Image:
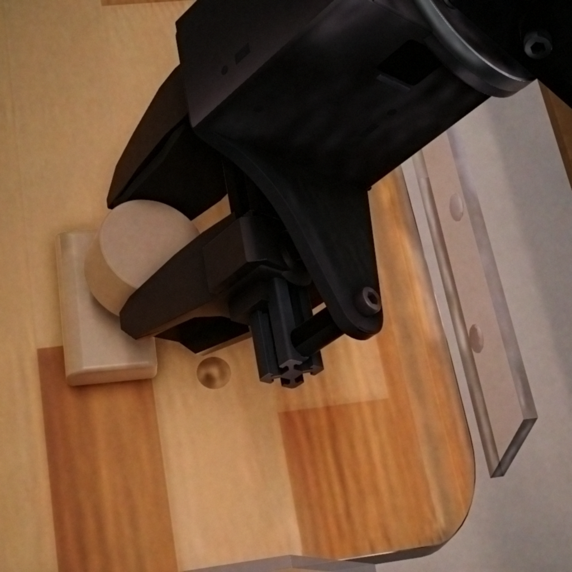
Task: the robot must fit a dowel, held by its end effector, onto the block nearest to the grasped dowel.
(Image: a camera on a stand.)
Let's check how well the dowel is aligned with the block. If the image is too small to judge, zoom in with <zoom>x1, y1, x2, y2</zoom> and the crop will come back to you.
<zoom>0, 140, 300, 440</zoom>
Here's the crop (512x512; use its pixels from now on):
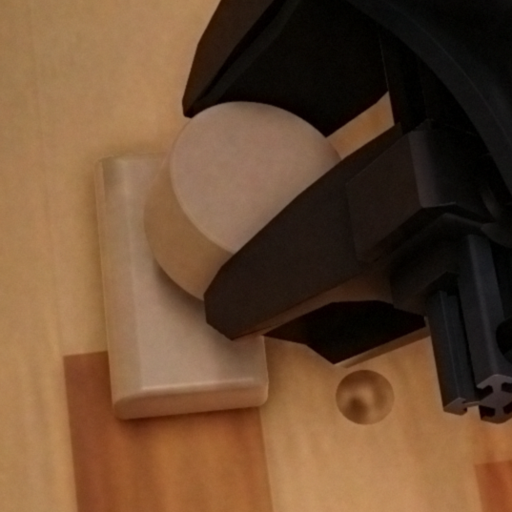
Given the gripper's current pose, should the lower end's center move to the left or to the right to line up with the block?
Left
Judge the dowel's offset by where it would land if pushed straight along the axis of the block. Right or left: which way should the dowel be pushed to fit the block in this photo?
It should be pushed to the left.
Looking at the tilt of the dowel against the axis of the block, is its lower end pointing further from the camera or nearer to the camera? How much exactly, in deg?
6° nearer
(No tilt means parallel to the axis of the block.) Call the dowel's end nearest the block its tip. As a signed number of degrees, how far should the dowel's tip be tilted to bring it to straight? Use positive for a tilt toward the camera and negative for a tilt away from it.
-6°
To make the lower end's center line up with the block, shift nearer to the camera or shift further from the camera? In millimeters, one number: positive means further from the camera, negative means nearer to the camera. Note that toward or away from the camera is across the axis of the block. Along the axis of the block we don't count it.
-0.6
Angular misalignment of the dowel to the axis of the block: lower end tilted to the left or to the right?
Left
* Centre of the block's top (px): (183, 265)
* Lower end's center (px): (232, 231)
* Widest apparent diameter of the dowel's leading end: 186 px
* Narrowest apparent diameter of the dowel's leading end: 149 px
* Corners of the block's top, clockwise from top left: (102, 152), (240, 141), (267, 383), (123, 397)
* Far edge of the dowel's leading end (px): (228, 154)
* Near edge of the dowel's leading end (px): (237, 312)
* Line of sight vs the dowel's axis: 36°
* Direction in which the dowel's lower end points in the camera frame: [-0.40, 0.50, 0.77]
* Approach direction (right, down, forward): [-0.12, 0.43, 0.90]
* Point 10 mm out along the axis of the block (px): (182, 236)
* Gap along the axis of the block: 10.2 mm
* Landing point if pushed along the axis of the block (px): (232, 261)
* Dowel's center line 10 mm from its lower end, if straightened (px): (232, 201)
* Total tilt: 18°
